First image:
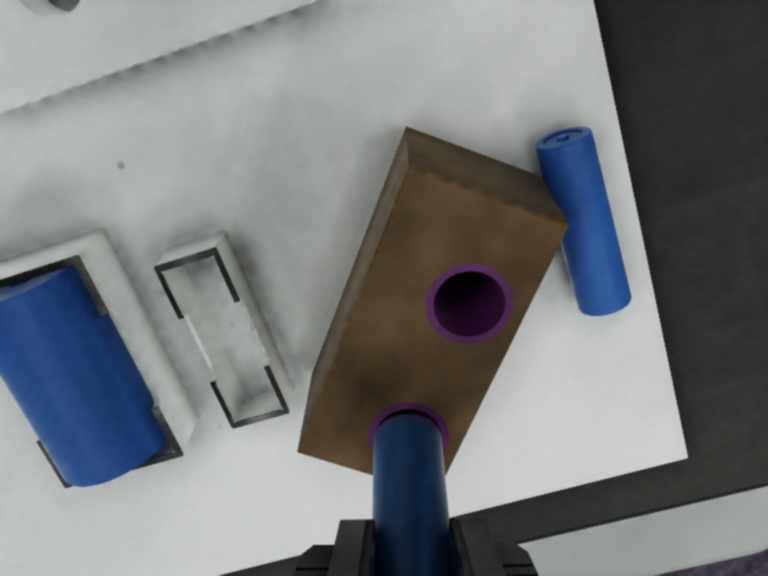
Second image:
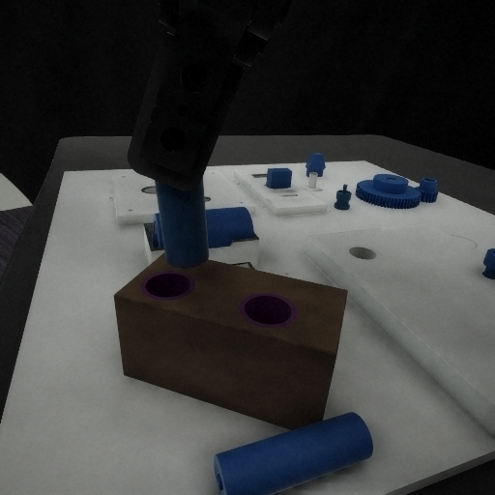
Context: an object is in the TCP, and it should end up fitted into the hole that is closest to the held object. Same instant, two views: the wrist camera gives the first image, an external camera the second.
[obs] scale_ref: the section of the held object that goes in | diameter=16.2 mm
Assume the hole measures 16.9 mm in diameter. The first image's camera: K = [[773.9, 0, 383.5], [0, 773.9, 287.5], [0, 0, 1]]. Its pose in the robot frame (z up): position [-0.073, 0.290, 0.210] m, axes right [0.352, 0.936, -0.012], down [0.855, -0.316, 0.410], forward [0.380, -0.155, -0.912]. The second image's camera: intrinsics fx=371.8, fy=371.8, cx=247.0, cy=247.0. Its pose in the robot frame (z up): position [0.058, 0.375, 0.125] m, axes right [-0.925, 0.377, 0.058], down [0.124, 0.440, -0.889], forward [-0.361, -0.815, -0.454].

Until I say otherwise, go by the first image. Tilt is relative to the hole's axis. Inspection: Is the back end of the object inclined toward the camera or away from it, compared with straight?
The back end is inclined 4° away from the camera.
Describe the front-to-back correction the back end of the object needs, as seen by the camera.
Leaning toward the camera
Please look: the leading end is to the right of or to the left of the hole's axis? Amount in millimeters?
0.3 mm left
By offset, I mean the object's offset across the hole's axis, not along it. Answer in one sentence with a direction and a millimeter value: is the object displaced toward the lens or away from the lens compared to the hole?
It is displaced 7.5 mm toward the lens.
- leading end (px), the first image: [407, 439]
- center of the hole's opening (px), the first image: [408, 437]
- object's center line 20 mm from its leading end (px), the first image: [410, 500]
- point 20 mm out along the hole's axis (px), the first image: [410, 488]
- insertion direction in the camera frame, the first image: [0.01, -0.41, 0.91]
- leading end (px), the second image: [187, 258]
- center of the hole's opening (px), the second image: [168, 284]
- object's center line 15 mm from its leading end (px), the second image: [183, 221]
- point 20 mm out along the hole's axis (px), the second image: [166, 237]
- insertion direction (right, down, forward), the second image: [-0.06, 0.89, 0.45]
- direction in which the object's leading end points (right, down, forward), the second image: [0.01, 0.88, 0.47]
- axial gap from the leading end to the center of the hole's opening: 11.7 mm
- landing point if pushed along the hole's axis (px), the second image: [188, 284]
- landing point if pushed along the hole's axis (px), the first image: [406, 412]
